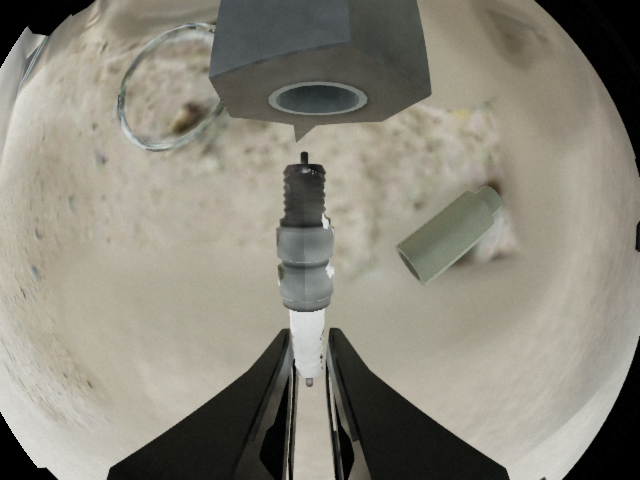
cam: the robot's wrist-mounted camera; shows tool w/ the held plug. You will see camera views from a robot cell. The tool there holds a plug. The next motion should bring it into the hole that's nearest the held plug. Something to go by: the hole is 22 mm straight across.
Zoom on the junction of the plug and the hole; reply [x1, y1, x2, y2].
[150, 60, 530, 440]
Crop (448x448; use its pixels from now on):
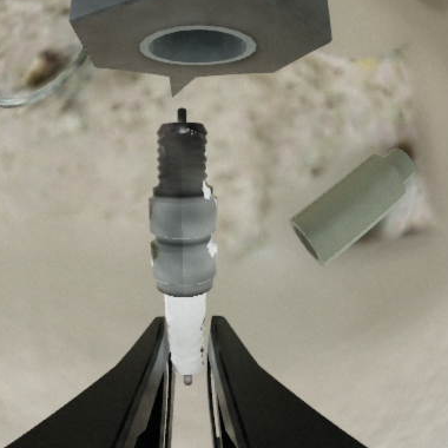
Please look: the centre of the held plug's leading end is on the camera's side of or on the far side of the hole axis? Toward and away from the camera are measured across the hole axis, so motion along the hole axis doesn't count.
Far side
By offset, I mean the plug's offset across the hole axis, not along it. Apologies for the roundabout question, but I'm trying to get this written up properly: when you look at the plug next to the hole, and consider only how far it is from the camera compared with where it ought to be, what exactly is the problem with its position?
It's too far from the camera
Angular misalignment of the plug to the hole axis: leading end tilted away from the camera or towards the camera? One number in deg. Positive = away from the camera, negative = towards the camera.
-0.2
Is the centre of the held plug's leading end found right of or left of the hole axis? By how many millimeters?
Left, 3.9 mm
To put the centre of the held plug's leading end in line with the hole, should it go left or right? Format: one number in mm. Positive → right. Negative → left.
3.9
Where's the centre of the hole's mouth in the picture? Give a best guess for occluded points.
[197, 48]
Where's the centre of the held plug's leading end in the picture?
[181, 107]
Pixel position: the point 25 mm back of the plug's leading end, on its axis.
[182, 202]
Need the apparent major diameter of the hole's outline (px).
99 px
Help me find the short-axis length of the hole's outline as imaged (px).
33 px
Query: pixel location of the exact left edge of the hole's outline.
[148, 49]
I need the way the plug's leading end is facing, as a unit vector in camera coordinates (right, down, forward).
[0.00, -0.98, -0.20]
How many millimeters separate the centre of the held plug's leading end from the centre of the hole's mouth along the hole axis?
12.1 mm
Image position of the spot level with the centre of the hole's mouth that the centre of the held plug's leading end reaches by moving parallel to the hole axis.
[181, 63]
